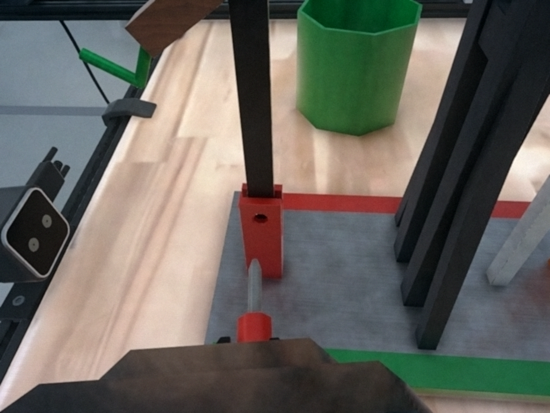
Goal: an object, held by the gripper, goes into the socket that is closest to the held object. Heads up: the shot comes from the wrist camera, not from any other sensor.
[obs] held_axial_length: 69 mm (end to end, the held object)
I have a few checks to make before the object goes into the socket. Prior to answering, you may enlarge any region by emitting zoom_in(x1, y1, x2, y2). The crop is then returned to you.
zoom_in(190, 190, 320, 320)
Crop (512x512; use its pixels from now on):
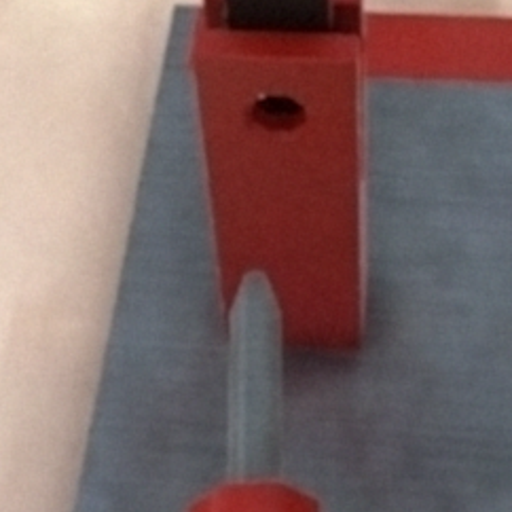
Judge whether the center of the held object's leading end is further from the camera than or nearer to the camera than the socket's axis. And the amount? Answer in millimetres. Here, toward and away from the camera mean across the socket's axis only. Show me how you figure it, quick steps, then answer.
Leading end at (255, 275), socket at (278, 118)
Gap along the axis ≈ 28.3 mm
Pushed straight in, it lands at (277, 103)
Its miss has a component of 15.2 px nearer to the camera
Scale that way ≈ 4.82 px/mm
Offset = 15.2 / 4.82 = 3.2 mm
=> Nearer, 3.2 mm
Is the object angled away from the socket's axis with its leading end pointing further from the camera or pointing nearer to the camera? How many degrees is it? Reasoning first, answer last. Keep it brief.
Leading end at (255, 275)
30 mm back along its center line: (255, 491)
If it were straight, that would be at (226, 499)
The difference has a component of 9.6 px nearer to the camera
At about 4.34 px/mm, that's 9.6 / 4.34 = 2.2 mm
Its back end leans asin(2.2 / 30) = 4° that way, so its leading end points further from the camera
=> Further, 4°
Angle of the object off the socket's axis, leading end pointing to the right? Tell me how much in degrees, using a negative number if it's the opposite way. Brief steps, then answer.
Leading end at (255, 275)
30 mm back along its center line: (255, 491)
If it were straight, that would be at (226, 499)
The difference has a component of 27.3 px to the right
At about 9.14 px/mm, that's 27.3 / 9.14 = 3.0 mm
Its back end leans asin(3.0 / 30) = 6° that way, so its leading end points to the left
=> -6
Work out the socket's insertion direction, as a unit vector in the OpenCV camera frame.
[0.07, -0.73, 0.68]
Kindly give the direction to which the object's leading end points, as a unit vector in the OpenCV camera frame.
[-0.04, -0.69, 0.72]
